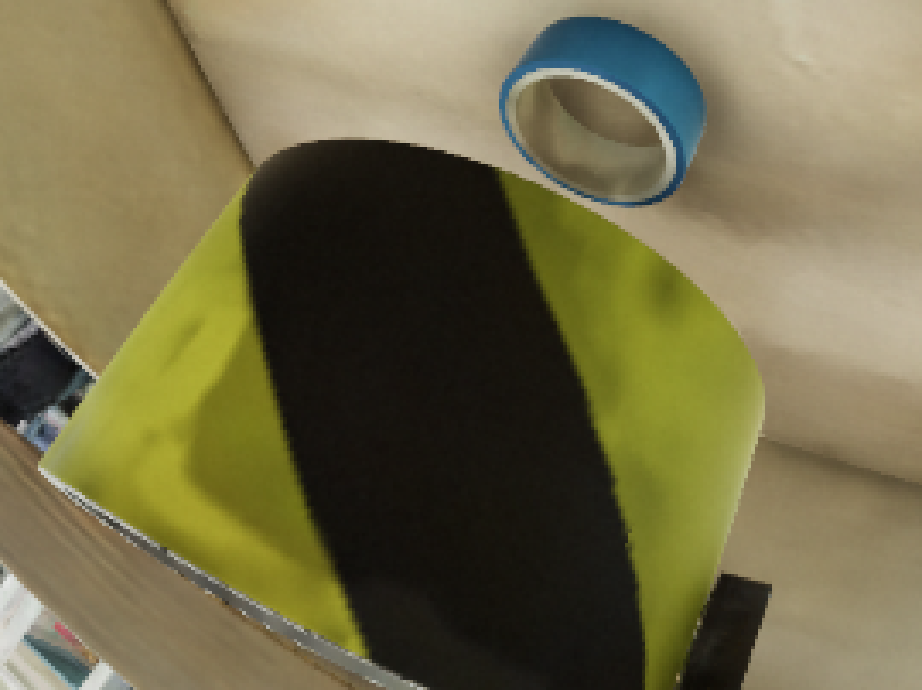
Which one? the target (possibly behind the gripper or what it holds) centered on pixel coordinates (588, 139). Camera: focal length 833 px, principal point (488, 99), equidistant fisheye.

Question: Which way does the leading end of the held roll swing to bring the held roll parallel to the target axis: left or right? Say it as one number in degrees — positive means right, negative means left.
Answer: 3
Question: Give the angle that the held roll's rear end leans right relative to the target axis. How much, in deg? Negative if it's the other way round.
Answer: 3
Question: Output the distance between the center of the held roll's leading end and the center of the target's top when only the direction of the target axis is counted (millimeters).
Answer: 37.2 mm
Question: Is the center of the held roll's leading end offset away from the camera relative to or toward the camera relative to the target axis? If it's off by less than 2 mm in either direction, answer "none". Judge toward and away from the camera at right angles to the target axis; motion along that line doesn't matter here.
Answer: away
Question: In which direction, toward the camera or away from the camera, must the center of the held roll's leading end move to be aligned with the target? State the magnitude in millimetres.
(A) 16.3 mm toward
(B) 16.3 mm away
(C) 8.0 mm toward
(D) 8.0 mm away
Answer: C
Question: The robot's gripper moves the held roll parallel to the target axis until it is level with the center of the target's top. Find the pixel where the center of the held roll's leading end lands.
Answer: (585, 168)
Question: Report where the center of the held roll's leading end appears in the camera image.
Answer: (485, 341)
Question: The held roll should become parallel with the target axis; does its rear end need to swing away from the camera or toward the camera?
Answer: away
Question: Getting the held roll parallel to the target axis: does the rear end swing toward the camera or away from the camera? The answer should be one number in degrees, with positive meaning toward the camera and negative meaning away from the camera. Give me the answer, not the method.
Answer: -4
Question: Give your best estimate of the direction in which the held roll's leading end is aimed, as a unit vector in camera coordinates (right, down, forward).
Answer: [0.40, -0.65, 0.64]
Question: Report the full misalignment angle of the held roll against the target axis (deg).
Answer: 5°
